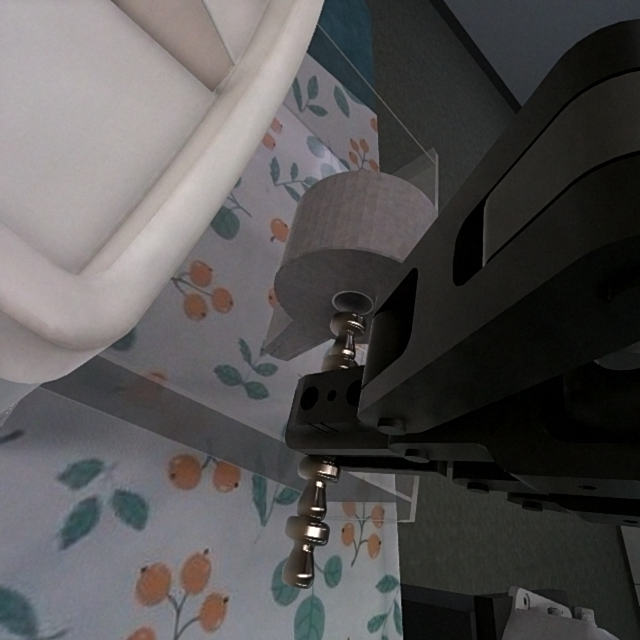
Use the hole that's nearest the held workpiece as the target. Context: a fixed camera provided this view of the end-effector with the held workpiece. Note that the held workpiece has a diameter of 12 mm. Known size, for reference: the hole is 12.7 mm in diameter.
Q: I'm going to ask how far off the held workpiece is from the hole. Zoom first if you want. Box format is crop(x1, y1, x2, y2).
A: crop(290, 280, 400, 390)
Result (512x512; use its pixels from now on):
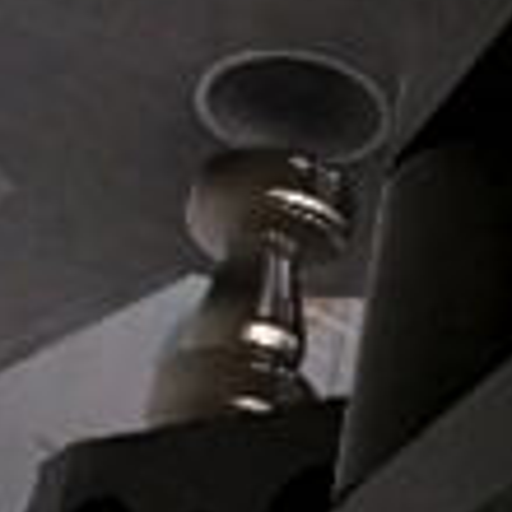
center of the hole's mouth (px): (292,110)
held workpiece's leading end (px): (279,178)
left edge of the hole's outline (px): (205,95)
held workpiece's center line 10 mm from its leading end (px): (254,301)
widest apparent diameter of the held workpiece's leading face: 164 px
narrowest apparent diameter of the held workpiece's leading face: 78 px
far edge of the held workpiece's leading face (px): (272,215)
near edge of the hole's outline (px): (301,58)
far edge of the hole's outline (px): (284,158)
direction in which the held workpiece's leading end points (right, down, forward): [0.21, -0.86, 0.46]
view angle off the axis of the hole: 55°
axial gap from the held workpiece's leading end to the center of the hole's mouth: 0.32 cm
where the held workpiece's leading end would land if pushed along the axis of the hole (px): (285,142)
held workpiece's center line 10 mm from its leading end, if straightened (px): (258,297)
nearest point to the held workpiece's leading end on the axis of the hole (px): (286,147)
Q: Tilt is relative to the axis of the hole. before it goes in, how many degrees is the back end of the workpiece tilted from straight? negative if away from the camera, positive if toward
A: -4°
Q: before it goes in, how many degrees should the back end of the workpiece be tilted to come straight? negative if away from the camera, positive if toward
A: +4°
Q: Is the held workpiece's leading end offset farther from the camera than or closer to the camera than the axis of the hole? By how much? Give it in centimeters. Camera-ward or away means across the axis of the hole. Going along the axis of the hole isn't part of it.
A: 0.42 cm farther
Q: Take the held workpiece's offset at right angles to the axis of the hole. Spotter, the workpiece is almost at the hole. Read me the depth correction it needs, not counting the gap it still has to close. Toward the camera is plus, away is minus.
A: +4.2 mm
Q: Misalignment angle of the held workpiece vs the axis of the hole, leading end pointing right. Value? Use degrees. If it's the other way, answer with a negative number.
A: 1
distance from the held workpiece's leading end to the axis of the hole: 0.42 cm
